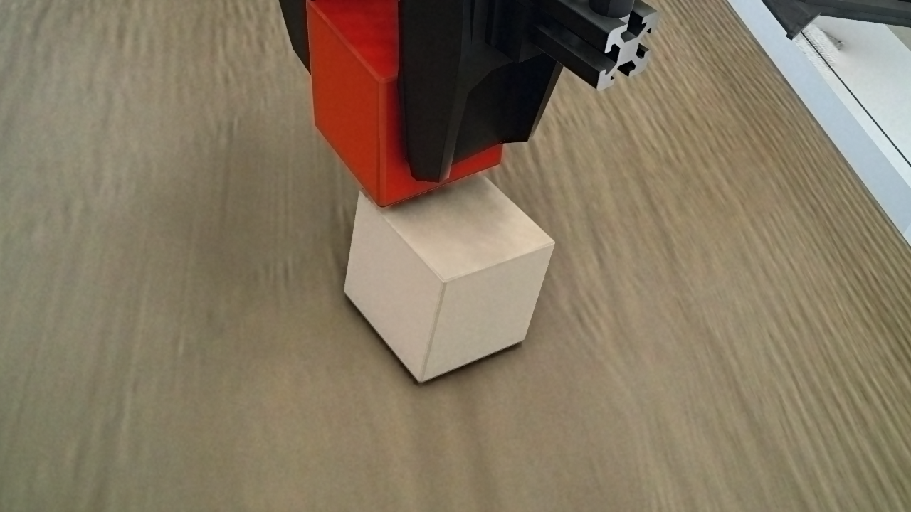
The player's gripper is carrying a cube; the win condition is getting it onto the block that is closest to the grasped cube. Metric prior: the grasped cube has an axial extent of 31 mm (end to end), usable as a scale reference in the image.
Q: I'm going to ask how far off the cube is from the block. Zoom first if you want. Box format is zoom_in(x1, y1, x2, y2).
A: zoom_in(130, 0, 600, 470)
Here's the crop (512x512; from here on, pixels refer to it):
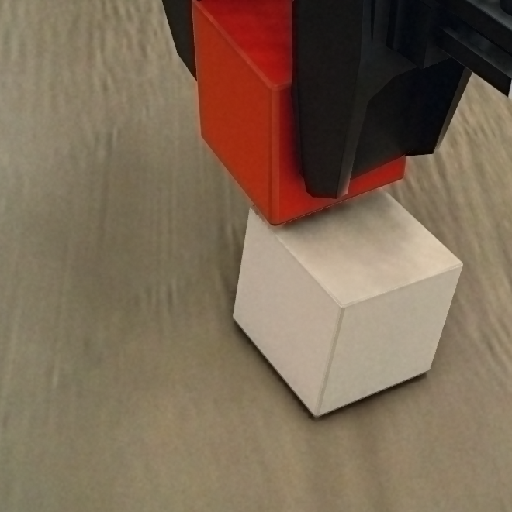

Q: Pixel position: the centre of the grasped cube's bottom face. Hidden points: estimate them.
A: (301, 157)

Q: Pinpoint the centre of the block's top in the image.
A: (356, 233)

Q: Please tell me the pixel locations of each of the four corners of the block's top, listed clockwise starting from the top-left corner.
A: (247, 203), (368, 172), (466, 263), (342, 306)

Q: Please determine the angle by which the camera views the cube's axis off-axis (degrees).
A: 49 deg

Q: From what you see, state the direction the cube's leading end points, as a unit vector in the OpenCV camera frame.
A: [-0.05, 0.68, 0.73]

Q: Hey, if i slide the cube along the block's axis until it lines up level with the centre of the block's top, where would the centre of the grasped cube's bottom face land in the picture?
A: (296, 179)

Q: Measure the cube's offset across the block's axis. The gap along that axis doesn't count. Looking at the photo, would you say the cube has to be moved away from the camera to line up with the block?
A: No

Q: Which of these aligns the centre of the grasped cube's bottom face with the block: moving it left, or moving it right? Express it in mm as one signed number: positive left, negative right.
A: -13

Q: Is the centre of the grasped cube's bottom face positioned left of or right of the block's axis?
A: left

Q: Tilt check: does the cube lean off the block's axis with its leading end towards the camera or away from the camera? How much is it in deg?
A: away, 8 deg

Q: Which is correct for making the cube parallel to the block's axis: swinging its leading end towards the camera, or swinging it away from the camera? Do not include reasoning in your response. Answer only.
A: towards

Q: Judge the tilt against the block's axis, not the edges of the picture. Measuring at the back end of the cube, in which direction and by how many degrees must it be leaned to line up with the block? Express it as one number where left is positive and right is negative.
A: -7°

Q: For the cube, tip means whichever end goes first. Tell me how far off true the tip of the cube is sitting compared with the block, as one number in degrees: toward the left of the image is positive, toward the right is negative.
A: -7°

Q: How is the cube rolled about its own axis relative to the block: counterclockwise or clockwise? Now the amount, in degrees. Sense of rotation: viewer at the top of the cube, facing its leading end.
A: clockwise, 4 deg

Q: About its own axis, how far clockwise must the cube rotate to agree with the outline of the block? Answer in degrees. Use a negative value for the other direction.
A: -4
